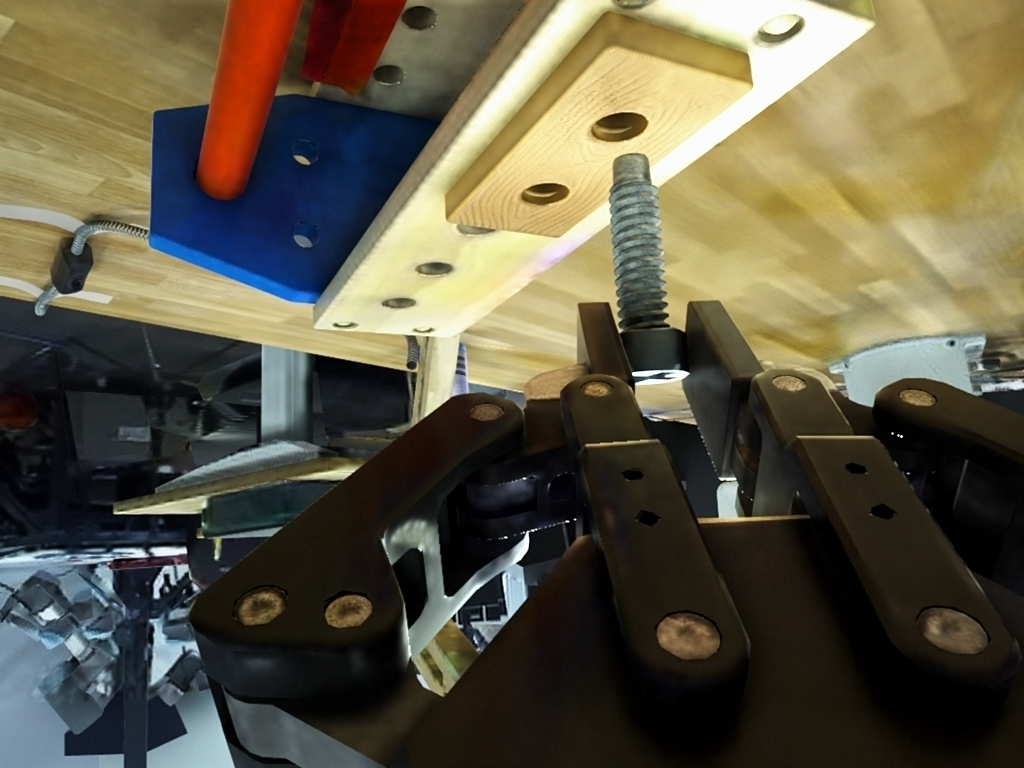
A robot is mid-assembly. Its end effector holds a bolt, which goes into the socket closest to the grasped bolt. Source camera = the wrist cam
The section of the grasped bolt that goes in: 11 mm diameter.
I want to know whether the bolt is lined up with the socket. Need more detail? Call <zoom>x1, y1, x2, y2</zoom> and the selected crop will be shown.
<zoom>440, 0, 770, 330</zoom>
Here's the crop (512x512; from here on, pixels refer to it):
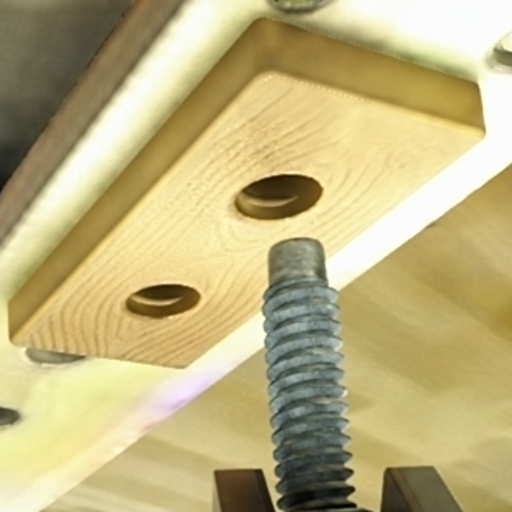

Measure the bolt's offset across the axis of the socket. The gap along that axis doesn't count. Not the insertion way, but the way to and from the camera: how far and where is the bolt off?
6 mm too close to the camera

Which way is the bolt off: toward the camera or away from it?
Toward the camera, 6 mm.

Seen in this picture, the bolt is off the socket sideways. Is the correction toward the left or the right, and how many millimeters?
Toward the left, 2 mm

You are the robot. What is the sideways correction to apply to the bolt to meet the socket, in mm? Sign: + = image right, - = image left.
-2 mm

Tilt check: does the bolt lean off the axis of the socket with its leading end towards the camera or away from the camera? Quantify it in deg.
4° towards

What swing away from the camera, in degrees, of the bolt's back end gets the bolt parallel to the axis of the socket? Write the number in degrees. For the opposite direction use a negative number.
-4
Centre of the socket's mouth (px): (278, 199)
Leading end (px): (295, 247)
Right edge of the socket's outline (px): (323, 191)
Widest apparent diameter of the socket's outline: 89 px
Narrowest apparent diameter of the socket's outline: 45 px
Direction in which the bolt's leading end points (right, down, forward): [-0.06, -0.99, 0.15]
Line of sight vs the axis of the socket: 60°
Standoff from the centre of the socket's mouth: 11 mm
